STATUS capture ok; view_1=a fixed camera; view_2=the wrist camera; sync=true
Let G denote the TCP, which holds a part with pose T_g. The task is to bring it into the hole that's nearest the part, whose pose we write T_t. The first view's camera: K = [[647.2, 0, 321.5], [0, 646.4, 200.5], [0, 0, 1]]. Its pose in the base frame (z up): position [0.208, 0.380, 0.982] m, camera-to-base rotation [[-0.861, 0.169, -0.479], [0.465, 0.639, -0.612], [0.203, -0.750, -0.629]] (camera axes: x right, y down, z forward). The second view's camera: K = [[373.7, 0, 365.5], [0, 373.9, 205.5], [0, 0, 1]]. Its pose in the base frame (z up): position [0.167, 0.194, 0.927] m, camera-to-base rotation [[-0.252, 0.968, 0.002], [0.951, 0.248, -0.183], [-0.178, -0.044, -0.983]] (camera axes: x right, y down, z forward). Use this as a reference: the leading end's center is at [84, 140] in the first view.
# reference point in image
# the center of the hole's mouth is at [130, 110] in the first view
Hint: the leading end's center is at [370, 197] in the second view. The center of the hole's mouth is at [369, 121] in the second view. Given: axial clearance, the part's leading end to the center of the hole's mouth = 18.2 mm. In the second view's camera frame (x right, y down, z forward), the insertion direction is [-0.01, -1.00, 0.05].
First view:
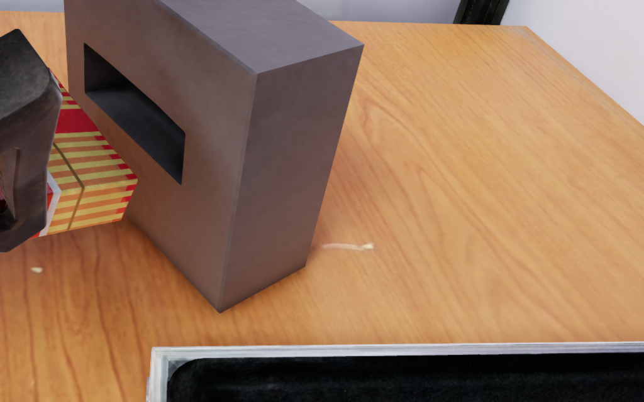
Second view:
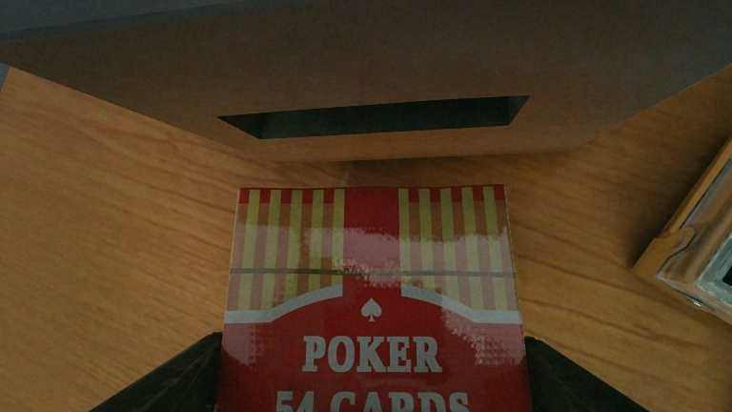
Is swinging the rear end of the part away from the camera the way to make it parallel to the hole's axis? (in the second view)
Yes
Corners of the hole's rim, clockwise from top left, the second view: [211, 115], [532, 93], [508, 125], [260, 139]
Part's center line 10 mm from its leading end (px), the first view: [60, 142]
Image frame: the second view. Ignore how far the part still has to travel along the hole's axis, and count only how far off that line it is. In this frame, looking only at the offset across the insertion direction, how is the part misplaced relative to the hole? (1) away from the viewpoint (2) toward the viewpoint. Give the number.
1
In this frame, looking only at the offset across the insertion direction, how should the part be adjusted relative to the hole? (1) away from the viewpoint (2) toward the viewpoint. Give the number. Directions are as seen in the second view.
2
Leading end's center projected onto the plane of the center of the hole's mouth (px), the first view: [128, 127]
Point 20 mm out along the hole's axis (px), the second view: [370, 202]
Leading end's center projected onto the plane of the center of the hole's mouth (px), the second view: [369, 130]
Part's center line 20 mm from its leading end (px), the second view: [371, 272]
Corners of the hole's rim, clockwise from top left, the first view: [83, 39], [186, 130], [181, 186], [84, 93]
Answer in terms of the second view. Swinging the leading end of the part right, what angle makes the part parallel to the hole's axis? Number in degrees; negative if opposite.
0
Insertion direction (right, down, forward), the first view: [0.71, -0.33, 0.63]
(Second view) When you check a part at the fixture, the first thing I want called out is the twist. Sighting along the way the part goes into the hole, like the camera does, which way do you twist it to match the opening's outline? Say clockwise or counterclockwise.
counterclockwise
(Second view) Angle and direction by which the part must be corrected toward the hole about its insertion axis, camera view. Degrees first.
9° counterclockwise
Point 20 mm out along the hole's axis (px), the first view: [81, 123]
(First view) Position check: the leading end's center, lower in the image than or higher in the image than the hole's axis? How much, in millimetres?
6.2 mm lower
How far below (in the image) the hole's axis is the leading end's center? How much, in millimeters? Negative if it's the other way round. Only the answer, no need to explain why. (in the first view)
+6.2
